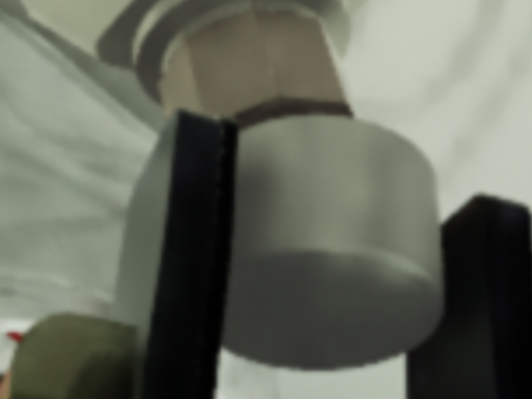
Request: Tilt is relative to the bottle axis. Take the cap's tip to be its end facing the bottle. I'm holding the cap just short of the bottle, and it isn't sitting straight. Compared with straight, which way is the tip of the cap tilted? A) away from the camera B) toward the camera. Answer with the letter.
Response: A

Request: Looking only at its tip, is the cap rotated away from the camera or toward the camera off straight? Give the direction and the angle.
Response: Away from the camera, 8°

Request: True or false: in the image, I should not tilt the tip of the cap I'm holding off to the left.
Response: False

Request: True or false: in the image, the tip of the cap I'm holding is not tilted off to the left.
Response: True

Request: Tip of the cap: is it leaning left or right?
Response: Right.

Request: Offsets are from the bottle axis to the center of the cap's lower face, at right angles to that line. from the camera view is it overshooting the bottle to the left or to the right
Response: to the right
